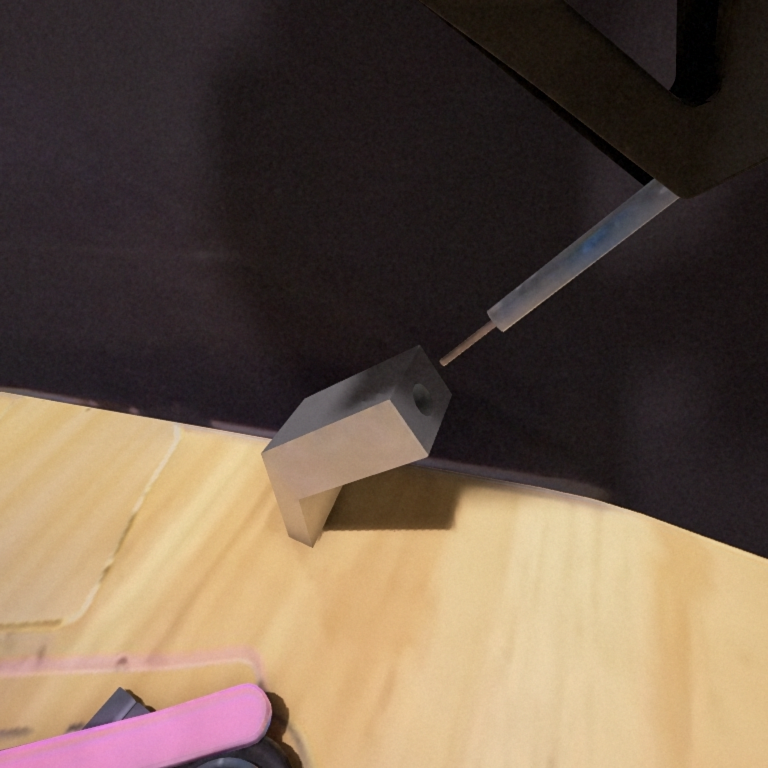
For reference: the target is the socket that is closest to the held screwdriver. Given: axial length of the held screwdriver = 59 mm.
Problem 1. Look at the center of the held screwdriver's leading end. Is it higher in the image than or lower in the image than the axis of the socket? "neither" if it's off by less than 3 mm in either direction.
higher
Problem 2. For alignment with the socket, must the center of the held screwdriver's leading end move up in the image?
no
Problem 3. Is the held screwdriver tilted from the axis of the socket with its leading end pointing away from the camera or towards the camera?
towards
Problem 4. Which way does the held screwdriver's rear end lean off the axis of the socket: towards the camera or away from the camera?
away
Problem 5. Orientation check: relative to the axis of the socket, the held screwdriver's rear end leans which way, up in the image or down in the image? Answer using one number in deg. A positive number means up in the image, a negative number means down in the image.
14
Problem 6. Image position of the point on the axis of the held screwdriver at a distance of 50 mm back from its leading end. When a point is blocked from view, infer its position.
x=655, y=197
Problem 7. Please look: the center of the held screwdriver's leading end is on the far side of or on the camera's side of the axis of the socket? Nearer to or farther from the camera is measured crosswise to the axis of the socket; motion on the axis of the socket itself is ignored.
camera's side
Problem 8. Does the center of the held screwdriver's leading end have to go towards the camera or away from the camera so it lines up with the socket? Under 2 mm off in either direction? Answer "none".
away
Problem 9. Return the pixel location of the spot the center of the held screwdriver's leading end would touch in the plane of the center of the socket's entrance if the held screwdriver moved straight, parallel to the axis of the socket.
x=405, y=378
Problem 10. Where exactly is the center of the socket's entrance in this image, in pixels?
x=423, y=399
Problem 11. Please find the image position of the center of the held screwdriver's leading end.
x=441, y=363
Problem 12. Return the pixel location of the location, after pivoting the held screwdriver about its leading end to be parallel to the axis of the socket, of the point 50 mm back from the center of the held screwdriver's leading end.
x=693, y=252
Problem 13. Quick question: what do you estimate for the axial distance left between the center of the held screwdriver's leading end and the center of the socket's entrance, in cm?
1.0 cm
